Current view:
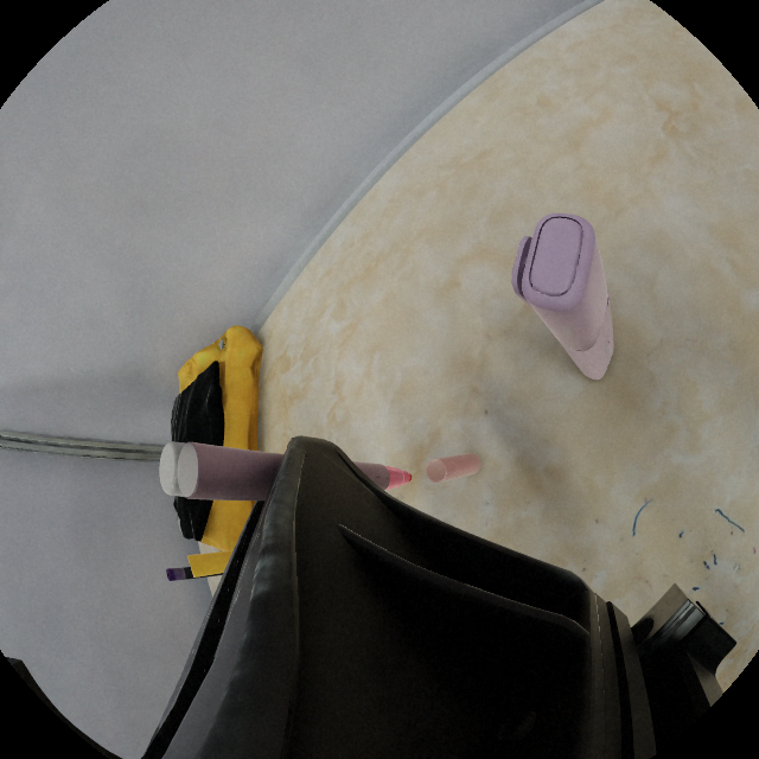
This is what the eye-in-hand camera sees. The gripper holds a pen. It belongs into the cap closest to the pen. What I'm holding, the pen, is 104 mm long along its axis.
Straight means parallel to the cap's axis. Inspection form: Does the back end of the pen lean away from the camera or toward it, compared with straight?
The back end leans 11° toward the camera.
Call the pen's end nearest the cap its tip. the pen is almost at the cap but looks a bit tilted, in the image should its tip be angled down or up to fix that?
its tip should be angled up.
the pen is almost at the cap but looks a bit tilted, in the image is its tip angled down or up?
its tip is angled down.
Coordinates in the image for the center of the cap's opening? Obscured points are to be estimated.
[436, 471]
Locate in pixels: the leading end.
[409, 477]
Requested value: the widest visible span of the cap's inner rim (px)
21 px
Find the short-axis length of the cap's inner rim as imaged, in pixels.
18 px
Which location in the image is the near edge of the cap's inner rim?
[445, 469]
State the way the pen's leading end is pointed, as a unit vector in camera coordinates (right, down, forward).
[0.54, 0.24, 0.81]
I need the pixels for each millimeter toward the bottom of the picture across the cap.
2.0
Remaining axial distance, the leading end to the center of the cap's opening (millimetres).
23 mm
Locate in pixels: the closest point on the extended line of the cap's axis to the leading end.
[408, 476]
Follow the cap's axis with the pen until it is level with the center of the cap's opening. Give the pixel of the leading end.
[437, 471]
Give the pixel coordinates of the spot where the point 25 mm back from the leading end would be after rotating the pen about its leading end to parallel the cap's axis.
[370, 484]
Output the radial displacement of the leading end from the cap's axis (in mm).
1 mm
